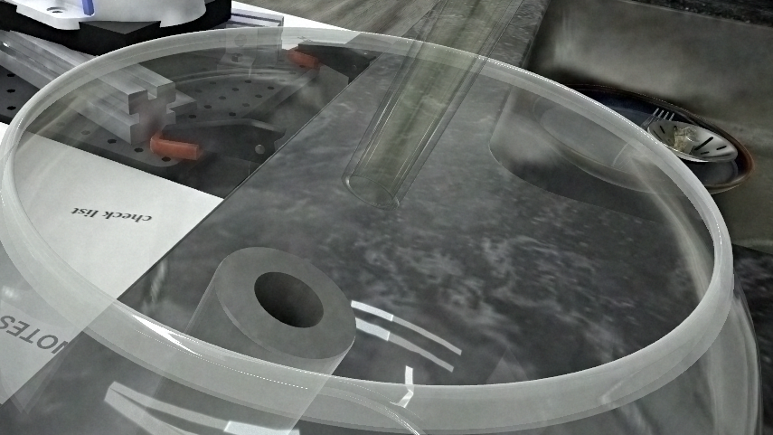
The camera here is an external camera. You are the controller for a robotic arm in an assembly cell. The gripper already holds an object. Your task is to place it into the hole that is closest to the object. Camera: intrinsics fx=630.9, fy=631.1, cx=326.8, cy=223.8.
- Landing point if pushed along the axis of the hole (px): (315, 277)
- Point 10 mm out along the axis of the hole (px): (317, 253)

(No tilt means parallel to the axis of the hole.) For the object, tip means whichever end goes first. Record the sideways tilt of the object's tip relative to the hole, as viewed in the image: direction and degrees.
Right, 2°
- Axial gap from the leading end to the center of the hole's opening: 19.0 mm

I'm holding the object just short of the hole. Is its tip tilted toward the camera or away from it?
Toward the camera.

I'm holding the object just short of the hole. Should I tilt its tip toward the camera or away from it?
Away from the camera.

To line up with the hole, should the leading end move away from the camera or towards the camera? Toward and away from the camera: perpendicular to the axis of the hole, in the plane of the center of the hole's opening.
Towards

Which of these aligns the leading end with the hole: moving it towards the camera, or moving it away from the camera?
Towards
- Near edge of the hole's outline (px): (276, 319)
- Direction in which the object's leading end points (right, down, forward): [-0.43, 0.78, 0.46]

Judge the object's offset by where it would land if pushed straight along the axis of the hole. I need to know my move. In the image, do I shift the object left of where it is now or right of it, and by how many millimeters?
Left of it, 1.8 mm
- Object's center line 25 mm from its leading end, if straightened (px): (458, 51)
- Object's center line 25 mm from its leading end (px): (452, 46)
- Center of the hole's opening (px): (289, 298)
